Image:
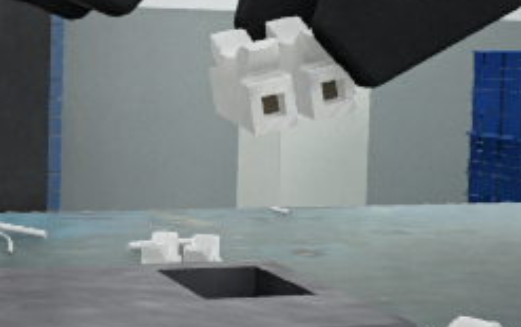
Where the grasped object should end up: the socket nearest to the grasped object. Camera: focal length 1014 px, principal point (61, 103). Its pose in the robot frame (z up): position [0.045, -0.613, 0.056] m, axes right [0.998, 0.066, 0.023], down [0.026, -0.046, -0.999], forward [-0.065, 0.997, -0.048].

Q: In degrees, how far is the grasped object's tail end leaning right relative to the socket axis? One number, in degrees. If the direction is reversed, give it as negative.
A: -11
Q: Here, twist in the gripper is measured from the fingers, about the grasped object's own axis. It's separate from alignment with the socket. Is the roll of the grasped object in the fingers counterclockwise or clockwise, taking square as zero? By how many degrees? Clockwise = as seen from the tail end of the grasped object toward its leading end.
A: Clockwise, 15 degrees
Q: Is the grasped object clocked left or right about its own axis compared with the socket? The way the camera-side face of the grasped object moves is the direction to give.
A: Left
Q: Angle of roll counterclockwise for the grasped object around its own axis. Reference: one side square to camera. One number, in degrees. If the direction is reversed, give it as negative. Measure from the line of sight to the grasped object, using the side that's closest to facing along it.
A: 20
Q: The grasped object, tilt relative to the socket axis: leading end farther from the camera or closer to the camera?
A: Farther
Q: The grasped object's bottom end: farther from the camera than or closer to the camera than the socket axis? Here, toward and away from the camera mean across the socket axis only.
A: Farther
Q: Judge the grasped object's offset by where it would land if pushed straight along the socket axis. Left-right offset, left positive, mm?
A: -7.3 mm
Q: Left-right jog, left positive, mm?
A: 7.3 mm
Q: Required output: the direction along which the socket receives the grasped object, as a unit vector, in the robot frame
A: [0.00, 0.00, -1.00]
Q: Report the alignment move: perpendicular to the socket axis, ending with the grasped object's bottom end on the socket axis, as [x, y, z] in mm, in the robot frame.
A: [-7.8, -3.8, 0.0]
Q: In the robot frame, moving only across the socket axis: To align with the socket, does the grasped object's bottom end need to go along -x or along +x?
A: -x
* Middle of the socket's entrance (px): (232, 281)
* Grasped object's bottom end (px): (283, 113)
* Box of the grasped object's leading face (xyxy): [215, 91, 359, 136]
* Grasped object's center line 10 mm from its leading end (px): (274, 53)
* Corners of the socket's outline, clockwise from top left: (155, 269), (256, 266), (317, 294), (205, 299)
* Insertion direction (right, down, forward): [-0.02, 1.00, 0.05]
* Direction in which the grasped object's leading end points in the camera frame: [0.20, 0.96, 0.20]
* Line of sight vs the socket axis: 78 degrees
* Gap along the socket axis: 27.1 mm
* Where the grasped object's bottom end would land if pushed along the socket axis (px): (278, 278)
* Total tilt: 16 degrees
